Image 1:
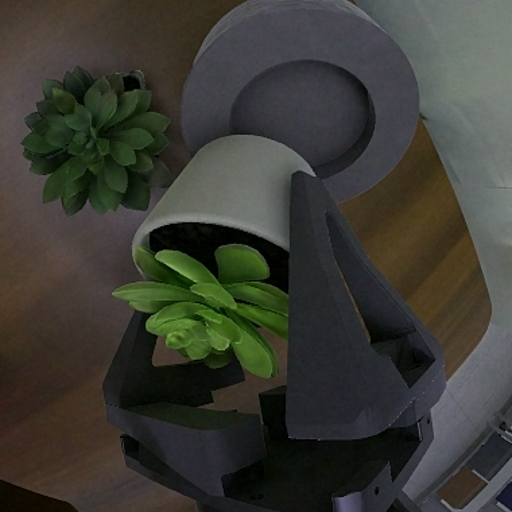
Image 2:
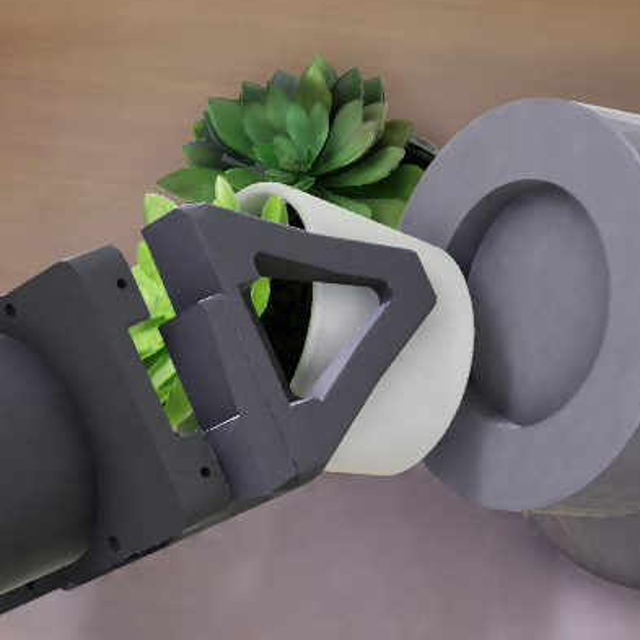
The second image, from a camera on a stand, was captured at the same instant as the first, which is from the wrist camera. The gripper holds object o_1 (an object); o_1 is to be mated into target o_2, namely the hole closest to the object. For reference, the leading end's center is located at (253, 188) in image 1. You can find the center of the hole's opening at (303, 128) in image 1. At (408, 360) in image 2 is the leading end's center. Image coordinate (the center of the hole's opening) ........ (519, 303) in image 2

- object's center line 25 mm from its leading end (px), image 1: (240, 230)
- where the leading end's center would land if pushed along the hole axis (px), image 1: (253, 176)
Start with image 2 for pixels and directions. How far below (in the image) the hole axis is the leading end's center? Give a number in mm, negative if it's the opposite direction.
17.8
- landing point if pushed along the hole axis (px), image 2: (431, 363)
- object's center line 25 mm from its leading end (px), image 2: (326, 341)
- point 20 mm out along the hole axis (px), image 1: (308, 159)
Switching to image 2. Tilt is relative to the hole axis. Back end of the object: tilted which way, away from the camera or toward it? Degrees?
Away from the camera, 9°
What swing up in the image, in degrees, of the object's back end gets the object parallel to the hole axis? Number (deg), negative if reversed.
-6
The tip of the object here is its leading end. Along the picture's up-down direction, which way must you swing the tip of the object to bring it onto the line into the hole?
Upward
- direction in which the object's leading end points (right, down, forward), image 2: [0.80, 0.20, 0.56]
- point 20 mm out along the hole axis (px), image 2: (461, 295)
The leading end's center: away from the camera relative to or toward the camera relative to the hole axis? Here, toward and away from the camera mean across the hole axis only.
away
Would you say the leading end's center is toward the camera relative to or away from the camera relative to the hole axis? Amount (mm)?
29.3 mm away
